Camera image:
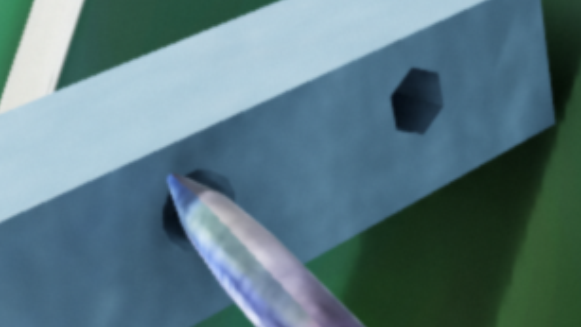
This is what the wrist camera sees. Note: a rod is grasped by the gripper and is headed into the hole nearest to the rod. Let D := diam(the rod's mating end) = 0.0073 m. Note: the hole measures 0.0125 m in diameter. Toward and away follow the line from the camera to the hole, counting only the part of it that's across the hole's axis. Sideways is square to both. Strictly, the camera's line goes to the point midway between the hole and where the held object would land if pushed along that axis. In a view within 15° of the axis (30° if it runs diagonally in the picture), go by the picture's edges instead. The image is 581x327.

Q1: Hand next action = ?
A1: Swing the rod's back end 10.1° toward the top of the picture and 2.2° to the far side, pivoting on its leading end. Move the rod 2.1 mm toward the bottom of the picture and 8.3 mm to the far side. Then guide it straight in.

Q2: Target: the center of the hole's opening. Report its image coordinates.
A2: (199, 210)

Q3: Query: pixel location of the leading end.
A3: (173, 179)

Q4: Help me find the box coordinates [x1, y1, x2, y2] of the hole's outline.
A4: [162, 169, 235, 250]

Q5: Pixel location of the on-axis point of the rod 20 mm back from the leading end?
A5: (231, 242)

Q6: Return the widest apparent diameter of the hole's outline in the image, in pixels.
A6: 85 px

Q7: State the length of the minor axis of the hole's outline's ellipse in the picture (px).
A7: 68 px

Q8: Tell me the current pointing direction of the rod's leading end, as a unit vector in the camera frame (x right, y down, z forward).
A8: [-0.45, -0.33, 0.83]

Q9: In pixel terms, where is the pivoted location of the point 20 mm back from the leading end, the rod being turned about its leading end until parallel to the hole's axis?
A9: (251, 221)

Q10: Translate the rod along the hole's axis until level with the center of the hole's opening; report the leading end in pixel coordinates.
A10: (165, 174)
